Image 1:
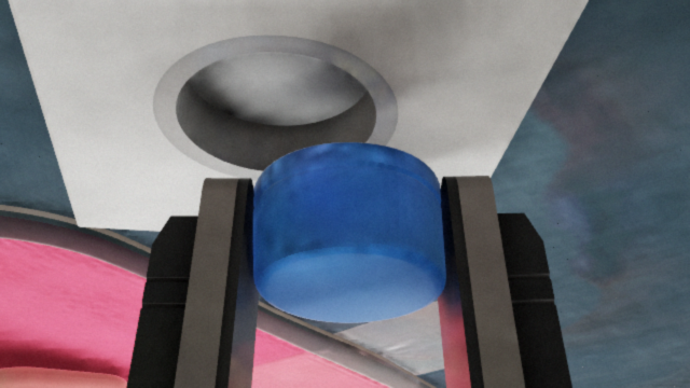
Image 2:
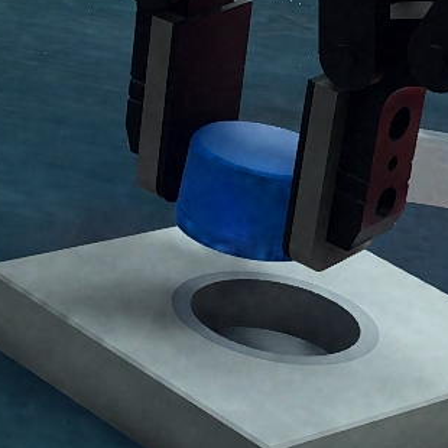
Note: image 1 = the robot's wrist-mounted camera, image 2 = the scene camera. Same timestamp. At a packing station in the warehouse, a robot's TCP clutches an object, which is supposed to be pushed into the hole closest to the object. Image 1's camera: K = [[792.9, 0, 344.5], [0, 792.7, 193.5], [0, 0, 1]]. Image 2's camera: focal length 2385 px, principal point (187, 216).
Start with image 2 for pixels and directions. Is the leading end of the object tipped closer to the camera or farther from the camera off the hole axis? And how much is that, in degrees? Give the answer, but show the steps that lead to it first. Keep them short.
If it were straight, the object would be seen about 68° from end-on
It's seen about 68° from end-on
Its back end leans 68 - 68 = 0°
So: 0°
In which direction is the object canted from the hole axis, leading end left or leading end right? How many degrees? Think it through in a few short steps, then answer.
Leading end at (250, 231)
10 mm back along its center line: (260, 183)
If it were straight, that would be at (259, 183)
The difference has a component of 0.4 px right
At about 5.28 px/mm, that's 0.4 / 5.28 = 0.1 mm
Its back end leans asin(0.1 / 10) = 1° that way, so its leading end points left
So: left, 1°
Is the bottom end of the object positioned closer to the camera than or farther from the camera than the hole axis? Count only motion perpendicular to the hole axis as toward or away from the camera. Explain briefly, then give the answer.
Image 2: leading end at (250, 231), hole at (275, 316)
Image 1: leading end at (347, 192), hole at (277, 118)
Let g be the gap along the axis, d the offset away from image 2's camera, and s the offset to the right in image 2
s ≈ -7.8 mm
In image 2 it looks 14.9 mm out along the axis: 0.91 g + 0.41 d = 14.9
In image 1 it looks 11.7 mm across the axis (right is positive): 0.62 d - 0.78 s = 11.7
Solving: g = 12.3 mm, d = 9.1 mm
So: farther
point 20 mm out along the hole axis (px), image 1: (272, 224)
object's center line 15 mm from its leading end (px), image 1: (348, 277)
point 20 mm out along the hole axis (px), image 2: (294, 220)
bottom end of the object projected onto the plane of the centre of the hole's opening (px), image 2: (238, 289)
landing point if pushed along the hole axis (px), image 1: (346, 129)
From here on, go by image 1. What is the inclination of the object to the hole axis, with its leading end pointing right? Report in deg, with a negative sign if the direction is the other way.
0
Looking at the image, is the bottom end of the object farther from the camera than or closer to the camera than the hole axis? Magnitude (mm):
farther, 2.7 mm
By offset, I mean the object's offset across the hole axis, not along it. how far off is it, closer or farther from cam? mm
farther, 2.7 mm
